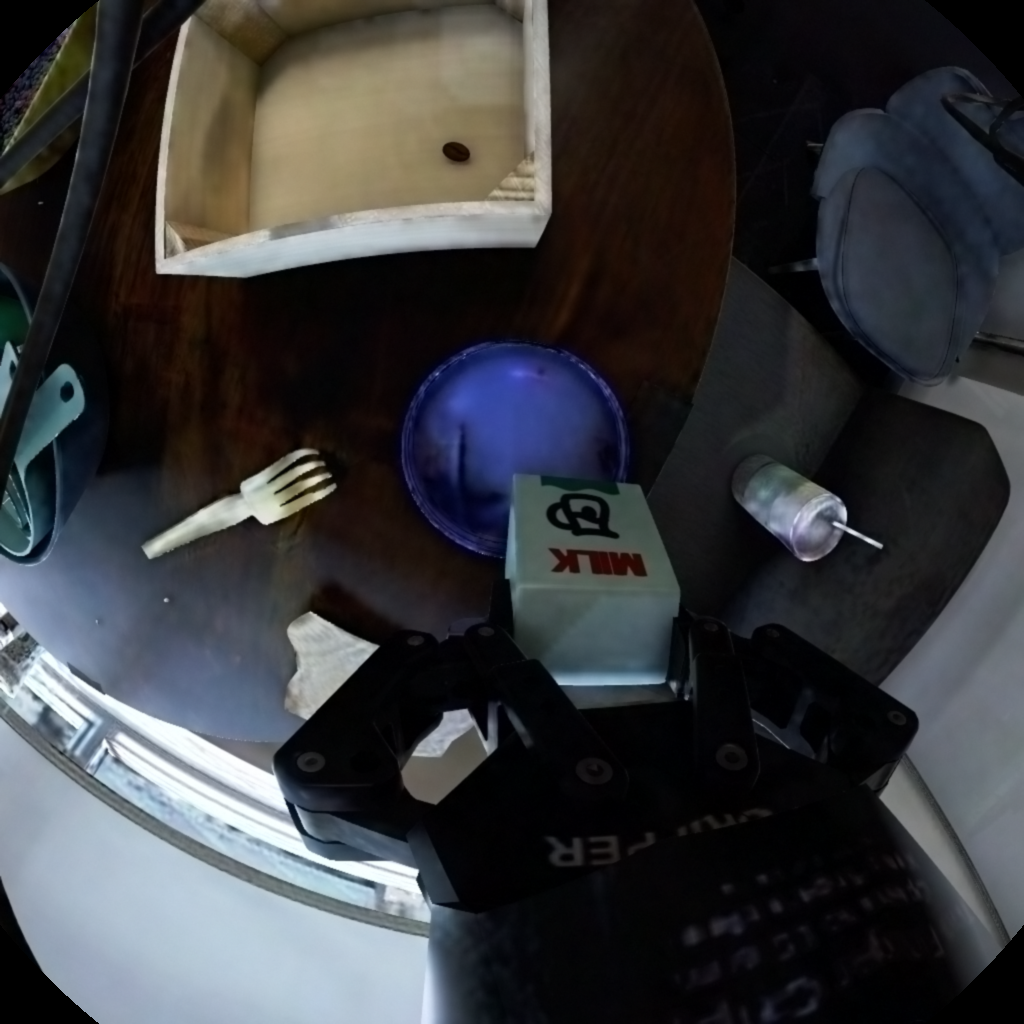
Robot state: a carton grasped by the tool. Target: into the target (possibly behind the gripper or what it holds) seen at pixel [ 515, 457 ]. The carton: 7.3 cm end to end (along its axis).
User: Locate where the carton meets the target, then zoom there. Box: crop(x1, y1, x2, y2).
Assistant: crop(190, 260, 810, 880)
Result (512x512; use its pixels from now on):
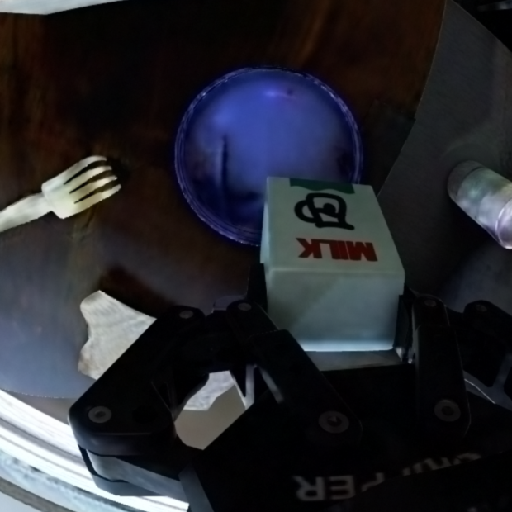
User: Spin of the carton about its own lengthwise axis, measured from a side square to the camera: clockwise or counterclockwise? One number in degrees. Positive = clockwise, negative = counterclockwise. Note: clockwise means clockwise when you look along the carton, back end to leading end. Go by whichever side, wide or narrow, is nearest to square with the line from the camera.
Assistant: 16
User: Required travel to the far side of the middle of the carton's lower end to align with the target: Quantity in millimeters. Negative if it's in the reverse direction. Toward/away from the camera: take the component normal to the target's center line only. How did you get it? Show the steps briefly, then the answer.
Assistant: Leading end at (313, 219), target at (268, 162)
Gap along the axis ≈ 7.3 mm
Pushed straight in, it lands at (311, 213)
Its miss has a component of 57.8 px to the far side
Scale that way ≈ 1.84 px/mm
Offset = 57.8 / 1.84 = 31.4 mm
Final answer: -31.4
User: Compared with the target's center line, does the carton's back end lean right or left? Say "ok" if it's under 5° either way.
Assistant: ok
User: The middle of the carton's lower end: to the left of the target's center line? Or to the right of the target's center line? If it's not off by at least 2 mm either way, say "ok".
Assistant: right
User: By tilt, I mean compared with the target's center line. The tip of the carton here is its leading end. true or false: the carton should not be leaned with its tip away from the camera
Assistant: false
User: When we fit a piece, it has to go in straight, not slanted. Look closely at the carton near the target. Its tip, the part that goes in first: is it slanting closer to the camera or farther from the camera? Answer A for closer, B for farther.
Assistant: A
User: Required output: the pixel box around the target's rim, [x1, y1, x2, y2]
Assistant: [177, 69, 360, 243]
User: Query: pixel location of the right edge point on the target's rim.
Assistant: (360, 146)
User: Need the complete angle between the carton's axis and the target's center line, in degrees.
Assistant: 15
